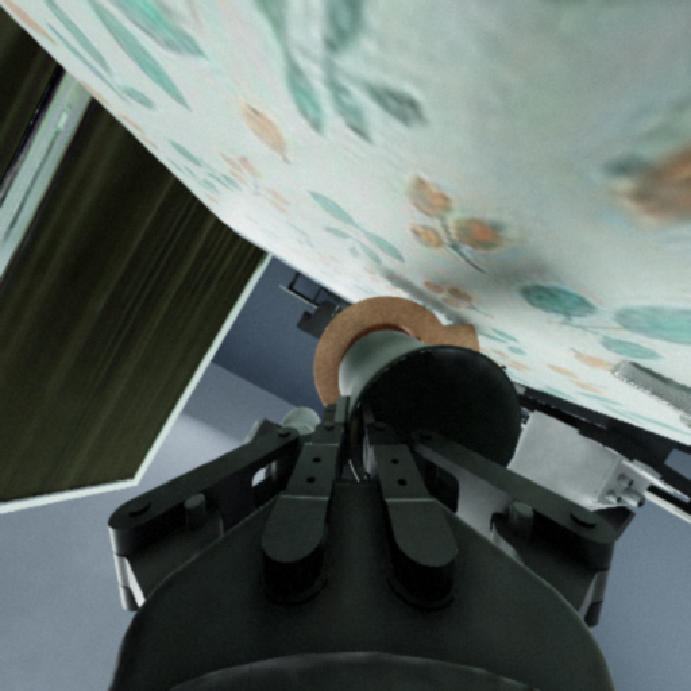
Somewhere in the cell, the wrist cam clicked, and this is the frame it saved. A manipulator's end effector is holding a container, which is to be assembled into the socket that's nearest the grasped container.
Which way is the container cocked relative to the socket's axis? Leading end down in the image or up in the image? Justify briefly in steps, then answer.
Leading end at (385, 376)
50 mm back along its center line: (405, 398)
If it were straight, that would be at (401, 393)
The difference has a component of 5.2 px down in the image
At about 1.44 px/mm, that's 5.2 / 1.44 = 3.6 mm
Its rear end leans asin(3.6 / 50) = 4° that way, so its leading end points up in the image
Answer: up
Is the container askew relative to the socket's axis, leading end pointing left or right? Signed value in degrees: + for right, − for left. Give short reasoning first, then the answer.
Leading end at (385, 376)
50 mm back along its center line: (405, 398)
If it were straight, that would be at (401, 393)
The difference has a component of 3.6 px right
At about 1.46 px/mm, that's 3.6 / 1.46 = 2.5 mm
Its rear end leans asin(2.5 / 50) = 3° that way, so its leading end points left
Answer: -3
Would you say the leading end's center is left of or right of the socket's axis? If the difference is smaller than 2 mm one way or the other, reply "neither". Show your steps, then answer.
Leading end at (385, 376), socket at (385, 368)
Gap along the axis ≈ 14.5 mm
Pushed straight in, it lands at (381, 373)
Its miss has a component of 4.1 px left
Scale that way ≈ 1.06 px/mm
Offset = 4.1 / 1.06 = 3.9 mm
Answer: left
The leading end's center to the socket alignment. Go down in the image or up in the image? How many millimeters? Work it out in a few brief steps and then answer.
Leading end at (385, 376), socket at (385, 368)
Gap along the axis ≈ 14.5 mm
Pushed straight in, it lands at (381, 373)
Its miss has a component of 4.2 px down in the image
Scale that way ≈ 1.06 px/mm
Offset = 4.2 / 1.06 = 4.0 mm
Answer: up, 4.0 mm
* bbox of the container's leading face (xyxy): [338, 330, 430, 420]
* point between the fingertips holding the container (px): (353, 415)
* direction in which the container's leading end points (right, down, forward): [-0.11, -0.18, 0.98]
